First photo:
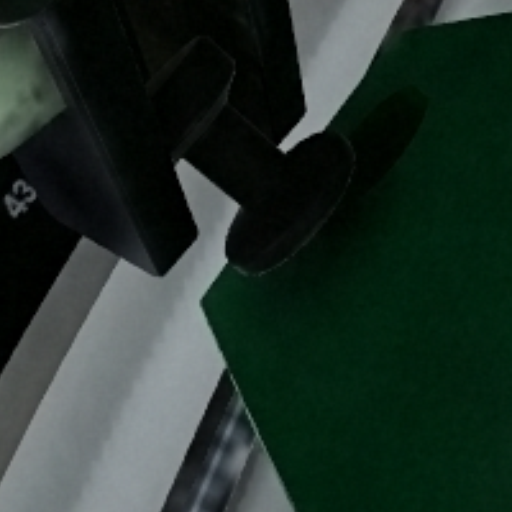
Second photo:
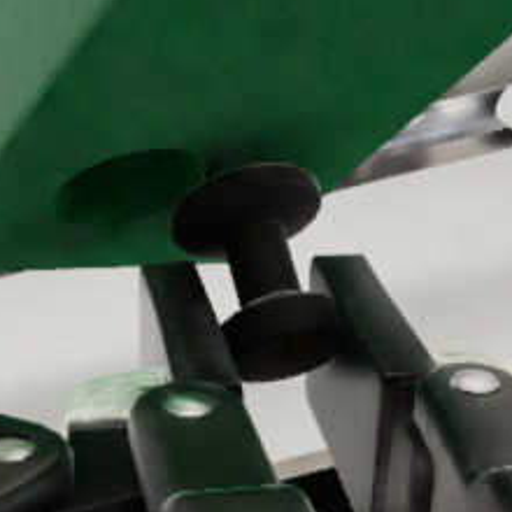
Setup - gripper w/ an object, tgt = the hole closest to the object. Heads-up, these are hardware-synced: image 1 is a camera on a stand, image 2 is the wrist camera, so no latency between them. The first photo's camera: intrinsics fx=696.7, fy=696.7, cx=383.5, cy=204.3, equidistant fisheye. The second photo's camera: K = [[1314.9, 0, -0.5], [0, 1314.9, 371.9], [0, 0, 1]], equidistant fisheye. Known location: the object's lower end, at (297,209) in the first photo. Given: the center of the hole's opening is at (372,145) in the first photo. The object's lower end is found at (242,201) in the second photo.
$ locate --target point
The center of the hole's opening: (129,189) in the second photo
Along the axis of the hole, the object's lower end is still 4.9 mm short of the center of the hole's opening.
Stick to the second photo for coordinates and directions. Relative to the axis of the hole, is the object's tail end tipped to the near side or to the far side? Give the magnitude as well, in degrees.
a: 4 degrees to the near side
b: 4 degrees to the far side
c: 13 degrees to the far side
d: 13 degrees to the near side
a

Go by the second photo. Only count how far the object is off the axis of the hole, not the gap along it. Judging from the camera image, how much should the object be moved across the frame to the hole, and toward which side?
13 mm toward the left

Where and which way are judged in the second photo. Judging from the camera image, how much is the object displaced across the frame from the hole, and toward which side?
13 mm toward the right

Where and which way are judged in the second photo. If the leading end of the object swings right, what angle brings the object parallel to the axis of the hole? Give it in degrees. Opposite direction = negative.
-1

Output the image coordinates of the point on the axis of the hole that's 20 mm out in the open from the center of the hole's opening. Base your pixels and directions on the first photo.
(252,47)

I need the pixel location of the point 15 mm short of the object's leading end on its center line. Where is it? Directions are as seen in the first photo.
(201,127)

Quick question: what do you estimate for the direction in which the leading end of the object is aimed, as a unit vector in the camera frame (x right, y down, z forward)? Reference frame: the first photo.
[0.67, 0.61, 0.43]

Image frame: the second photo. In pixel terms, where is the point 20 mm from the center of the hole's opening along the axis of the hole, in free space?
(170,333)

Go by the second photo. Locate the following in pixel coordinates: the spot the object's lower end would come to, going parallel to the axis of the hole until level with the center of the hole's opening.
(231,168)

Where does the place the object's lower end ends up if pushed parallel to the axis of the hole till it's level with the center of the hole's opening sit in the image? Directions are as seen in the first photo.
(328,231)
